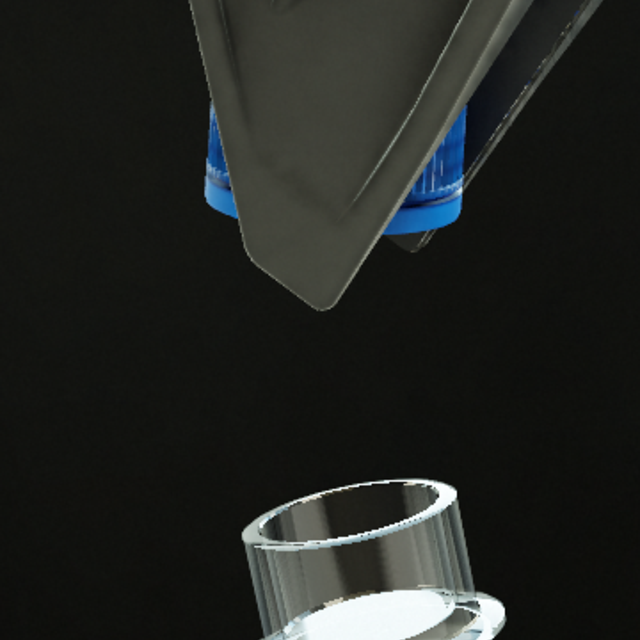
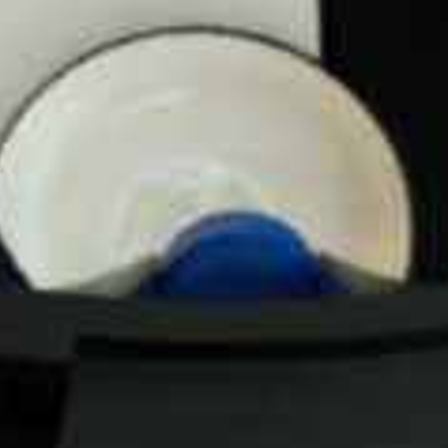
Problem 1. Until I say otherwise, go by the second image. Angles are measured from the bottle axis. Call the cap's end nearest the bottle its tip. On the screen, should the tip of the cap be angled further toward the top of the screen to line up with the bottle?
No
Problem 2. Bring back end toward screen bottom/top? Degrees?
Toward screen top, 15°
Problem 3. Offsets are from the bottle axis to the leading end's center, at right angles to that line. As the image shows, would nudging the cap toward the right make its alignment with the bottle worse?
Yes
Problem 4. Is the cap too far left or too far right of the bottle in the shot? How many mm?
Right, 17 mm
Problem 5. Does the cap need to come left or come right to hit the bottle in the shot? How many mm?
Left, 17 mm
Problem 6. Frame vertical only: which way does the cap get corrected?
Toward the bottom
